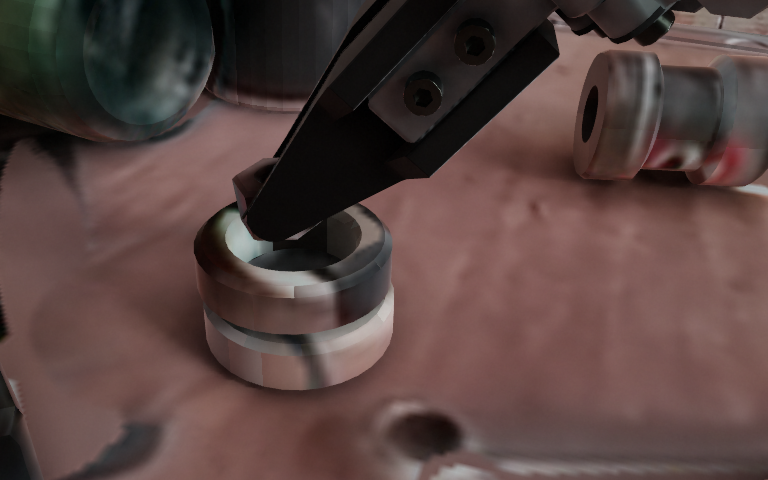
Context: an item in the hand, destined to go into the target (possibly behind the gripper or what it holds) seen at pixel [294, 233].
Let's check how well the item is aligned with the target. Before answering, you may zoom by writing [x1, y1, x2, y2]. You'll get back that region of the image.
[100, 140, 410, 450]
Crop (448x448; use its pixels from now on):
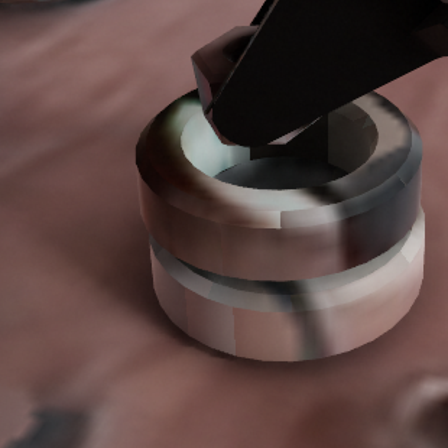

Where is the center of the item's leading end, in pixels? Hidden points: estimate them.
[266, 118]

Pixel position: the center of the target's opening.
[280, 135]

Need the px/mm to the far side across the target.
4.0

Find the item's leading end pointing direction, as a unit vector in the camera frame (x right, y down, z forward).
[0.10, 0.85, 0.52]

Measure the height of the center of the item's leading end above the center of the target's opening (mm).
6.4 mm

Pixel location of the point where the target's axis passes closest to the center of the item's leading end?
[279, 93]

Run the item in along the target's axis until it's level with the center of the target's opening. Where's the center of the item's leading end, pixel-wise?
[268, 161]

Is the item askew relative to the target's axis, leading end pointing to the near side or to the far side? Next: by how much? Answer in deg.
near side, 1°

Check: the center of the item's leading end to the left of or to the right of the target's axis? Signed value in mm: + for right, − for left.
-1.7

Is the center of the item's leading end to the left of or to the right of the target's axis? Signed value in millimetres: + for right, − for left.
-1.7

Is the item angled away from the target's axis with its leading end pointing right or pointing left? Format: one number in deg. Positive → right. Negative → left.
8

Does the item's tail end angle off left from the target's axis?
yes

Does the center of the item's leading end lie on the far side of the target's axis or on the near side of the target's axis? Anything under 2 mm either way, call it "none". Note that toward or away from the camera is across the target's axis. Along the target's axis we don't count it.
near side
